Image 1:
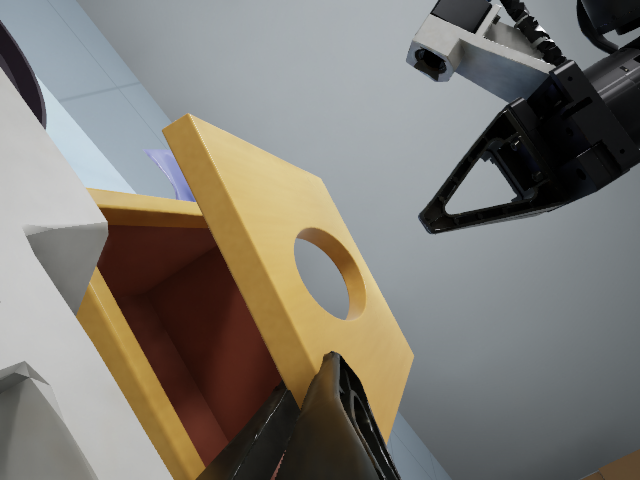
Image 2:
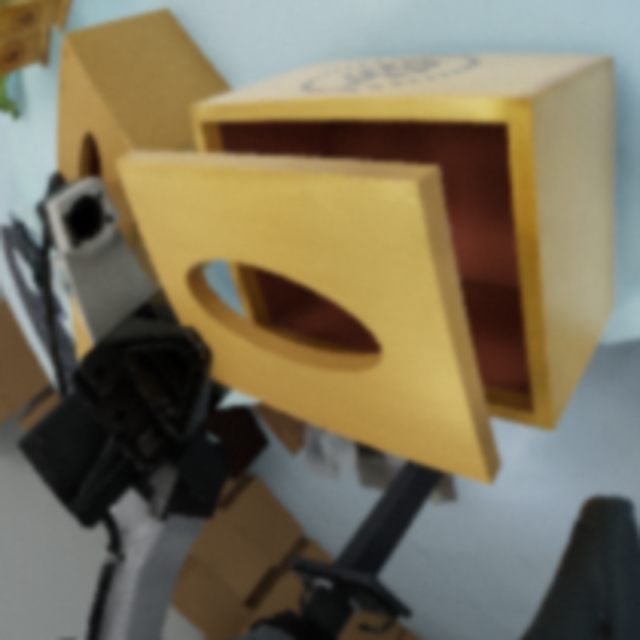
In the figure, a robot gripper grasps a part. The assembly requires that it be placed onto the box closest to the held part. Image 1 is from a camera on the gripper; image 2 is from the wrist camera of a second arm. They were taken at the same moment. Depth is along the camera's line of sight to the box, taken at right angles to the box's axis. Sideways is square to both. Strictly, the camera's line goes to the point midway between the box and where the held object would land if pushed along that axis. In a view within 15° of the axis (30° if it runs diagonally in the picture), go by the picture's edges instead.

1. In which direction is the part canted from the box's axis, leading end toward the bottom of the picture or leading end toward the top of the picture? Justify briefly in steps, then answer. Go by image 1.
Leading end at (316, 284)
10 mm back along its center line: (339, 272)
If it were straight, that would be at (338, 270)
The difference has a component of 1.9 px toward the bottom of the picture
At about 2.65 px/mm, that's 1.9 / 2.65 = 0.7 mm
Its back end leans asin(0.7 / 10) = 4° that way, so its leading end points toward the top of the picture
Answer: Up

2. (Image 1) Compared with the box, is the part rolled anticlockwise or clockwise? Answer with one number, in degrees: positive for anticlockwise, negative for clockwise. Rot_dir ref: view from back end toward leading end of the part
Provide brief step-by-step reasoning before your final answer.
Across its leading end, its midline runs from (257, 167) to (380, 408)
Matched to the box, that would run from (256, 167) to (380, 407)
So it's rolled about 0°
Answer: 0

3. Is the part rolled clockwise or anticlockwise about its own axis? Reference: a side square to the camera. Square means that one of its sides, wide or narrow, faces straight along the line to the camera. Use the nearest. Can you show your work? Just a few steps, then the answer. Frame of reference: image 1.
Across its leading end, its midline runs from (257, 167) to (380, 408)
Square to the camera, that would run from (255, 167) to (380, 406)
So it's rolled about 2° clockwise
Answer: Clockwise

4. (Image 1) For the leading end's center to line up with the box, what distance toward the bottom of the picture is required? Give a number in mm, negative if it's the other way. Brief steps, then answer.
Leading end at (316, 284), box at (254, 324)
Gap along the axis ≈ 30.1 mm
Pushed straight on, it lands at (254, 323)
Its miss has a component of 0.8 px toward the top of the picture
Scale that way ≈ 2.54 px/mm
Offset = 0.8 / 2.54 = 0.3 mm
Answer: +0.3

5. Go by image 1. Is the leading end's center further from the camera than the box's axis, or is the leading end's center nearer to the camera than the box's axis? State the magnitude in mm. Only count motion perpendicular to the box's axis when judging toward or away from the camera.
Further, 0.1 mm
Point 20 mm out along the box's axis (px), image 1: (295, 298)
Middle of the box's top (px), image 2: (340, 259)
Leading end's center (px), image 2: (285, 301)
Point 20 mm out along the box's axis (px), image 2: (305, 286)
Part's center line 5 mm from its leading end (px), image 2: (275, 309)
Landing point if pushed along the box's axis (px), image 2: (340, 259)
